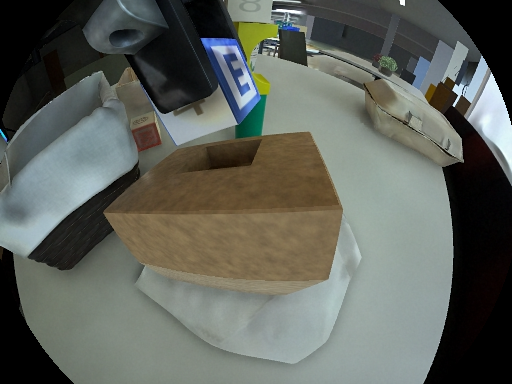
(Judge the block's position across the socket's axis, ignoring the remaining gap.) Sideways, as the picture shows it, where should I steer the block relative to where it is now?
Further left
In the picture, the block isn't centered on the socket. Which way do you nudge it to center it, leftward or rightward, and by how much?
Leftward, 3 mm
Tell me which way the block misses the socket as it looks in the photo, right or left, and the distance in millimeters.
Right, 3 millimeters
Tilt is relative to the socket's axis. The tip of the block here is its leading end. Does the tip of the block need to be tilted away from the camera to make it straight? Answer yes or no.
no
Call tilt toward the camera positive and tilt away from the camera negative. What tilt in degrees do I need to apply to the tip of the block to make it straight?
+5°
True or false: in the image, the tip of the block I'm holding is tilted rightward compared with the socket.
True
